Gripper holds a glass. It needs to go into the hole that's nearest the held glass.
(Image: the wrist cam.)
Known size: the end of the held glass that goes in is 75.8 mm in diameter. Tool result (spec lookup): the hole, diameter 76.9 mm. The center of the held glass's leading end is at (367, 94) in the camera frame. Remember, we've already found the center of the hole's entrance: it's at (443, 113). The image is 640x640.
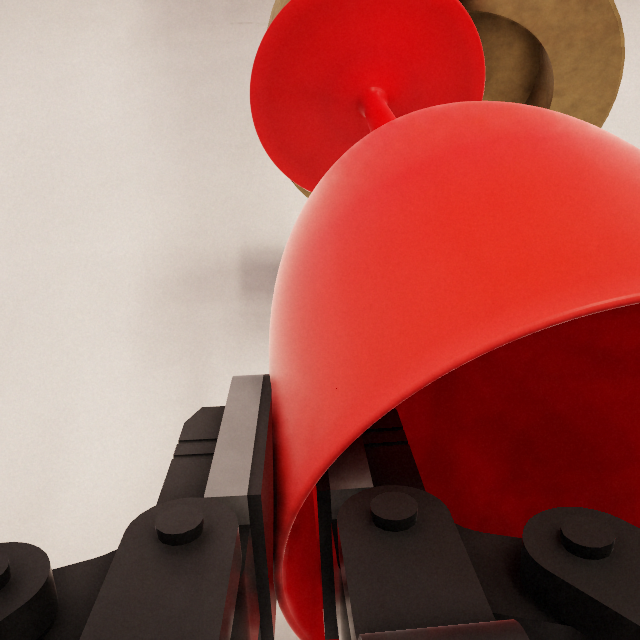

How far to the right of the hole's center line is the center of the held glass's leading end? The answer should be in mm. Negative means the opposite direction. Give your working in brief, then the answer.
Leading end at (367, 94), hole at (443, 113)
Gap along the axis ≈ 11.6 mm
Pushed straight in, it lands at (363, 72)
Its miss has a component of 67.8 px left
Scale that way ≈ 2.98 px/mm
Offset = 67.8 / 2.98 = 22.8 mm
=> -22.8
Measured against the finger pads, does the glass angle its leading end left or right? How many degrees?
4° left
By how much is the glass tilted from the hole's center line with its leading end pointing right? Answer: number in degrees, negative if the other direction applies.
-7
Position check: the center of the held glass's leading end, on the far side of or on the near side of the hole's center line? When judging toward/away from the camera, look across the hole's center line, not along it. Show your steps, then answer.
Leading end at (367, 94), hole at (443, 113)
Gap along the axis ≈ 11.6 mm
Pushed straight in, it lands at (363, 72)
Its miss has a component of 62.0 px to the near side
Scale that way ≈ 2.4 px/mm
Offset = 62.0 / 2.4 = 25.8 mm
=> near side
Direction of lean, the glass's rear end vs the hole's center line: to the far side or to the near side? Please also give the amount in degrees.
15° to the near side
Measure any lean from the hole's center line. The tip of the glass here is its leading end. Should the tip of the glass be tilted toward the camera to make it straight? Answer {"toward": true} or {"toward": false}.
{"toward": true}
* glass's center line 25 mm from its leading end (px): (383, 124)
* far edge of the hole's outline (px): (457, 188)
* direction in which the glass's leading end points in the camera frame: [-0.12, -0.61, 0.78]
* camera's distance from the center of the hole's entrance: 25.8 cm
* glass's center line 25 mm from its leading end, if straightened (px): (377, 146)
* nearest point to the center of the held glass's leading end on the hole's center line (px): (449, 134)
